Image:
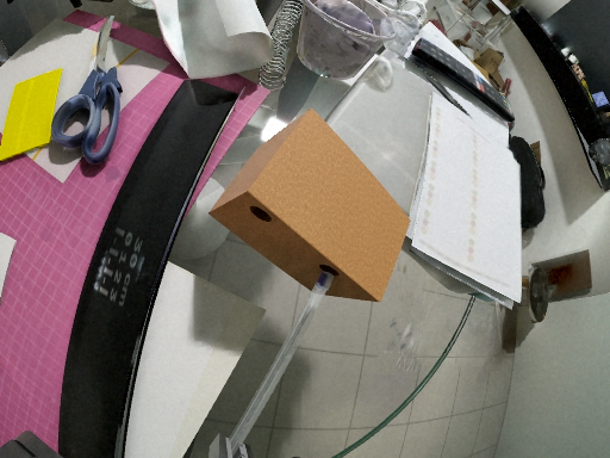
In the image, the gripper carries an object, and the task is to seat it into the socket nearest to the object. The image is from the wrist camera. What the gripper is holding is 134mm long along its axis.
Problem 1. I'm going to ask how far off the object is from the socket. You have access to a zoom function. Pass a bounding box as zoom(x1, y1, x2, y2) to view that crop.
zoom(260, 230, 380, 350)
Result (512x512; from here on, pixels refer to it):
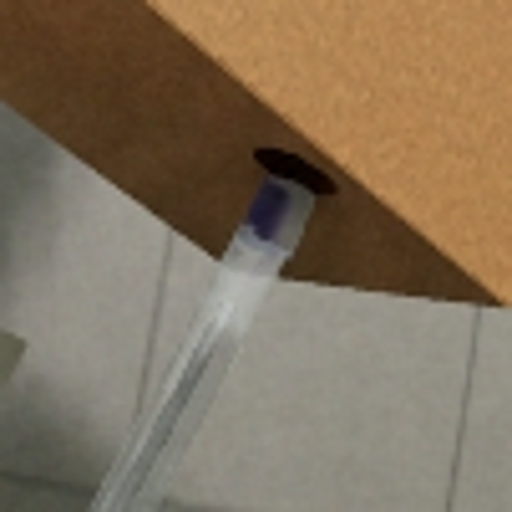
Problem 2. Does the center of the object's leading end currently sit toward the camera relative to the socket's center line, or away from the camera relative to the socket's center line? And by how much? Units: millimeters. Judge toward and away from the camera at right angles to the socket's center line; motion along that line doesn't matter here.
Away, 6.6 mm
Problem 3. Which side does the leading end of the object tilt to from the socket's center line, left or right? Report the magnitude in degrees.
0 deg
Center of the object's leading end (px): (290, 187)
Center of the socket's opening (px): (295, 172)
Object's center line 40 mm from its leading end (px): (153, 454)
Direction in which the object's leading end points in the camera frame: [0.45, -0.79, 0.42]
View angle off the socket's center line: 71 deg
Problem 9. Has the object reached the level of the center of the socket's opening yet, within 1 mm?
Yes
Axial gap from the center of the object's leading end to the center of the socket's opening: 0.0 mm
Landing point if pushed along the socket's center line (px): (290, 187)
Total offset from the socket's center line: 6.6 mm
